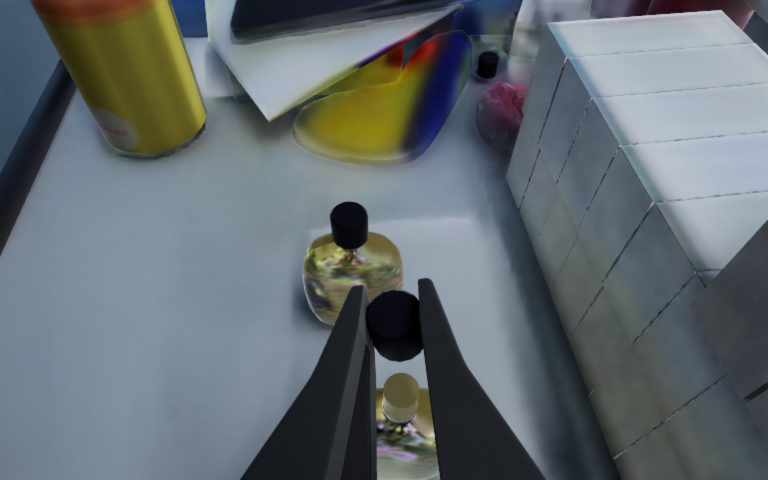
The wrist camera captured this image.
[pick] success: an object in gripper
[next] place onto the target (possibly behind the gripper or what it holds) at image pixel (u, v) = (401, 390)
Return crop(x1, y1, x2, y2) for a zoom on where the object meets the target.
crop(340, 280, 500, 440)
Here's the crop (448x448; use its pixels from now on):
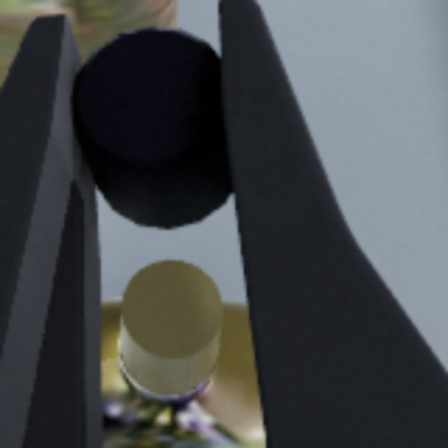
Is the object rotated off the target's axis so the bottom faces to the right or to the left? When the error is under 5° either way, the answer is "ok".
right
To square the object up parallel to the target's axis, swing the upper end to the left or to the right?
right
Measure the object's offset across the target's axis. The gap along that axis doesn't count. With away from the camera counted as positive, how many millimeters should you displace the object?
-3.4 mm
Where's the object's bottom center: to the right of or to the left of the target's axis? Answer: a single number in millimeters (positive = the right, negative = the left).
-1.3
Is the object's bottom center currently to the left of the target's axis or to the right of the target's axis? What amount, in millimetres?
left, 1.3 mm
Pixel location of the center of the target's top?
[172, 308]
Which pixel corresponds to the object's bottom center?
[168, 157]
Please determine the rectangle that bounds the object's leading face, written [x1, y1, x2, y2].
[91, 88, 245, 231]
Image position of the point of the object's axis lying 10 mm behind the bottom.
[155, 112]
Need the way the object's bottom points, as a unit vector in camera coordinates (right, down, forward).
[0.15, 0.57, 0.81]
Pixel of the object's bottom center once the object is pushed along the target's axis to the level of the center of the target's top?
[162, 278]
